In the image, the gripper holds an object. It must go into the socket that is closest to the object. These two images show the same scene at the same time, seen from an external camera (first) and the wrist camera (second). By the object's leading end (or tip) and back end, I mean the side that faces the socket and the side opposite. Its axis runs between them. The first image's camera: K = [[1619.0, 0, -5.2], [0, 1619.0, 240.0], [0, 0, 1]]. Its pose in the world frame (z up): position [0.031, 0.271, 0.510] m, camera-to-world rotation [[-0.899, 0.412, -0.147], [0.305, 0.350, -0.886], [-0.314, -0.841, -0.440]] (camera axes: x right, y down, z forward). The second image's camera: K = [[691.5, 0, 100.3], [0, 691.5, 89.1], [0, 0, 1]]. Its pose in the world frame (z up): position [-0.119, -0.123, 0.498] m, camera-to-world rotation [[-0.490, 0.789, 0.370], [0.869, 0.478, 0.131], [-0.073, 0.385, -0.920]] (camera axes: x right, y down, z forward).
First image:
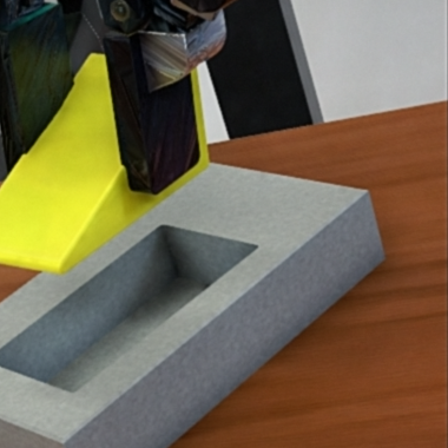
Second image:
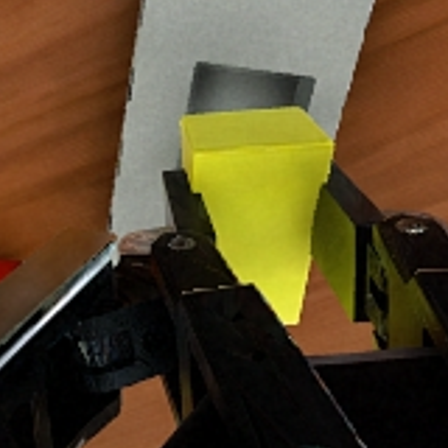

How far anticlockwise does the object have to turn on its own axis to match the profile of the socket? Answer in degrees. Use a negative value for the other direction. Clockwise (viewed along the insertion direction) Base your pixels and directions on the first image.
-11.5
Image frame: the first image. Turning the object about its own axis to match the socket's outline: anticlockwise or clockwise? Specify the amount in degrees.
Clockwise, 11.5°
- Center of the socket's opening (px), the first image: (122,303)
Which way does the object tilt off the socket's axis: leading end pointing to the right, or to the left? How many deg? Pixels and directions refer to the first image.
Left, 8.3°
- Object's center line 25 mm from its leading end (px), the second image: (264,270)
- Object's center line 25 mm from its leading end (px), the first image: (71,110)
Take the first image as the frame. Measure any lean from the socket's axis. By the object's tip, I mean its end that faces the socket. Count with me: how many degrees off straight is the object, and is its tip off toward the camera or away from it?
2.2 degrees, toward the camera.
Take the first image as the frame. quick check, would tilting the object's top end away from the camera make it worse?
yes
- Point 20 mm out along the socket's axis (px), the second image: (241,207)
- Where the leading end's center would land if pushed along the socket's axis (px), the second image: (232,171)
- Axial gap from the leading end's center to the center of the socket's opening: 26 mm
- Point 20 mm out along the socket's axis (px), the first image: (98,231)
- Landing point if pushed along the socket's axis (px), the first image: (120,303)
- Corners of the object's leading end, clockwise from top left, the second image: (179,113), (300,105), (300,318), (189,325)
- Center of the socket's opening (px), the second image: (233,169)
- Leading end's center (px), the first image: (89,211)
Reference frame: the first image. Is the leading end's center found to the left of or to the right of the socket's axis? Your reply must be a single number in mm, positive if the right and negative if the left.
-1
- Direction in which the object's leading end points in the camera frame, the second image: [0.00, -0.26, 0.96]
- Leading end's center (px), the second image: (242,220)
